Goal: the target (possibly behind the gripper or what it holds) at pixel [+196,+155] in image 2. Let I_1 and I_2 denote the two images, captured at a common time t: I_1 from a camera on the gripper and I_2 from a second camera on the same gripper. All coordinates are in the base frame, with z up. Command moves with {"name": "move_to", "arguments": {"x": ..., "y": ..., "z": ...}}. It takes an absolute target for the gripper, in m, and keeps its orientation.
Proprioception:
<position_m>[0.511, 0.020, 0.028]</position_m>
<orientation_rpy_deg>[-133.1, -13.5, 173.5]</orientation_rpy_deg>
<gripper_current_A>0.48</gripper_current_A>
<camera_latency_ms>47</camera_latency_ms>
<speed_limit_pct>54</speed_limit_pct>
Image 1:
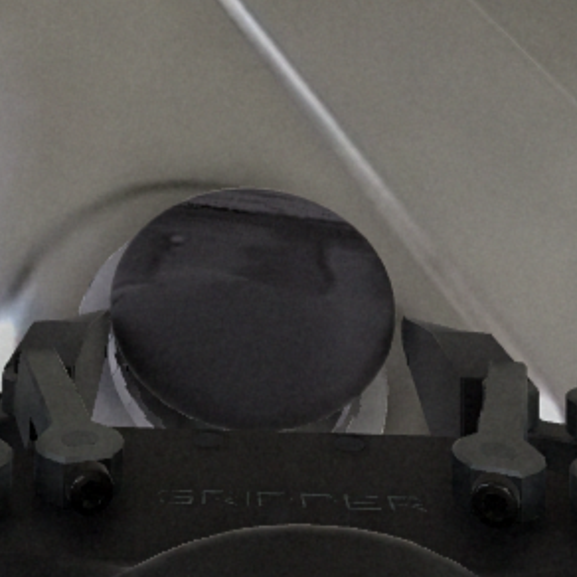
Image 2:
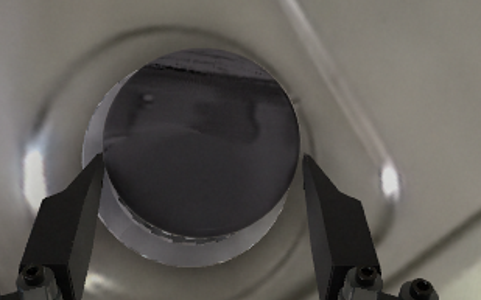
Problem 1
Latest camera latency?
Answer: 47 ms
